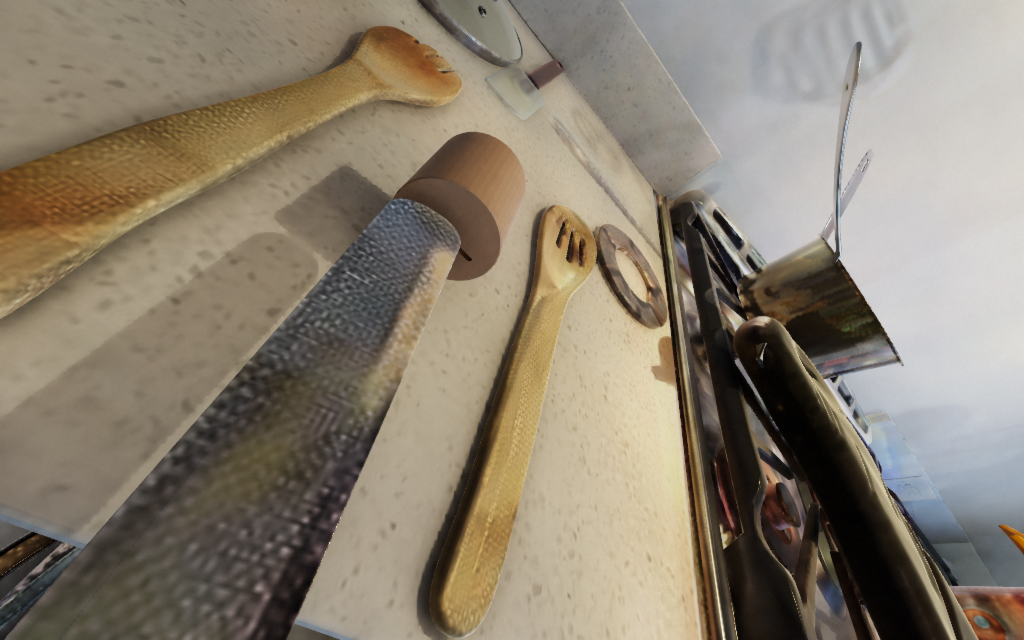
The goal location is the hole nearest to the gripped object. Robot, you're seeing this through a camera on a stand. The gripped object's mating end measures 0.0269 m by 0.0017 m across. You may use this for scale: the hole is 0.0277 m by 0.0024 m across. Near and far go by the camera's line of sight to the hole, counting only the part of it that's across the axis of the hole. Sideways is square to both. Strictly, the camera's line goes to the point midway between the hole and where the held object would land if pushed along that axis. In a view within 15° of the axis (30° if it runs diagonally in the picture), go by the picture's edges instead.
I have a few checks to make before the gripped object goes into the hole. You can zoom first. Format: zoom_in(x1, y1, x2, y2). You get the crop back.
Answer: zoom_in(160, 60, 550, 450)
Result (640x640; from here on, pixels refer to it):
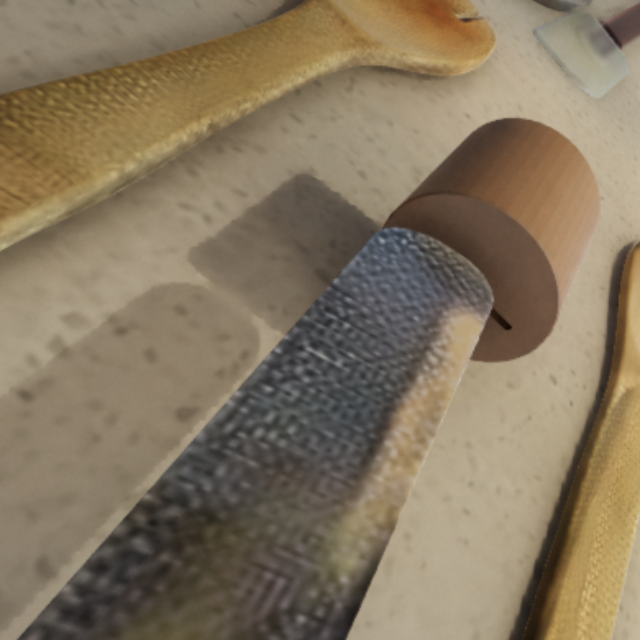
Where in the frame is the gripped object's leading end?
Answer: (447, 248)
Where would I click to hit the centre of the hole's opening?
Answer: (467, 287)
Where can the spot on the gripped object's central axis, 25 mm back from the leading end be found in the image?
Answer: (411, 312)
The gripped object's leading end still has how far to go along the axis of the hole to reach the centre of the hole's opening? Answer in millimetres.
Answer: 3.4 mm
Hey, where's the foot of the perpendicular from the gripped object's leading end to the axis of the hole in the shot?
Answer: (461, 295)
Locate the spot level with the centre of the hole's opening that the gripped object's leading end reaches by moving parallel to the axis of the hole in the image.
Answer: (453, 240)
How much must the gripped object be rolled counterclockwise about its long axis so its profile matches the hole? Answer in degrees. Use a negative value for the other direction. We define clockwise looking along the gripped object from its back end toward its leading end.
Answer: -16
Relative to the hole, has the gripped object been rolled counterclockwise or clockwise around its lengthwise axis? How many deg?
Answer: 16° counterclockwise
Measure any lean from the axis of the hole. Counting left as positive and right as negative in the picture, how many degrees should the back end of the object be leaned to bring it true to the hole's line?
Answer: 4°
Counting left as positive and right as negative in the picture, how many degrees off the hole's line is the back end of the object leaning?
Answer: -4°
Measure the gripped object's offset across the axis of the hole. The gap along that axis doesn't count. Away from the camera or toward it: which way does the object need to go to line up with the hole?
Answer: away
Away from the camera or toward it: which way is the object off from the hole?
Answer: toward
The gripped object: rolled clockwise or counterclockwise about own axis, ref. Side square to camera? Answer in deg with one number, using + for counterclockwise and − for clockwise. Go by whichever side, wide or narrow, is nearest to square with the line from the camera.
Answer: +1
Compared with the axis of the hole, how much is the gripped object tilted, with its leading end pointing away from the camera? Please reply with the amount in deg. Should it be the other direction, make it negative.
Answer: +5
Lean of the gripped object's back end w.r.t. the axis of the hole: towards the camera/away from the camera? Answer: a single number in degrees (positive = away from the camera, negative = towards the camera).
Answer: -5
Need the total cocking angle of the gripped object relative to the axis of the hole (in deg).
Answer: 6
